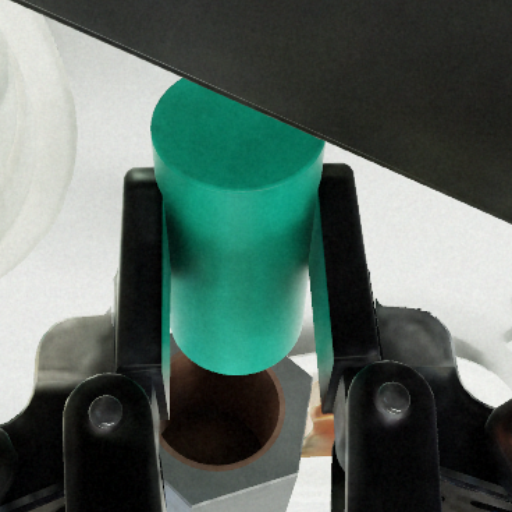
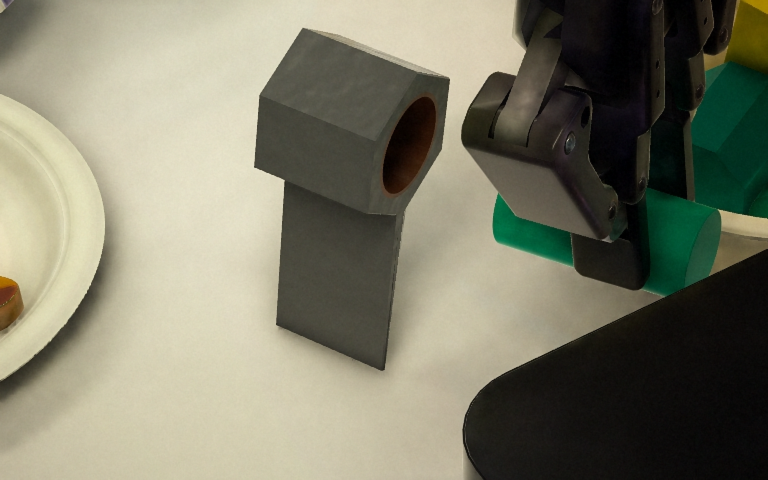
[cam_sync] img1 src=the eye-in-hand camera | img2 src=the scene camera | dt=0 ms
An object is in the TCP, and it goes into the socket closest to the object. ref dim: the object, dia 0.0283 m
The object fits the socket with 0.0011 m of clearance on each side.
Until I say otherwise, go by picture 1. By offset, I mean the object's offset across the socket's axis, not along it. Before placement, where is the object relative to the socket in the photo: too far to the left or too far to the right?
It's too far to the right.
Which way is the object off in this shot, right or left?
It's off to the right.
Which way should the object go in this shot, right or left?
It should go left.
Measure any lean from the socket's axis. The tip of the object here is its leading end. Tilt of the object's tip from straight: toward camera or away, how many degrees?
Away, 2°
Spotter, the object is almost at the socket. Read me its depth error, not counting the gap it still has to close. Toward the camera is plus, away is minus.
-2 mm
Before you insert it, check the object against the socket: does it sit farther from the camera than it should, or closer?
Farther
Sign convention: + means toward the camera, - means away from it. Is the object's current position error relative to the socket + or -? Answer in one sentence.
The error is -.
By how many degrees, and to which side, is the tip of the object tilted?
4° to the right
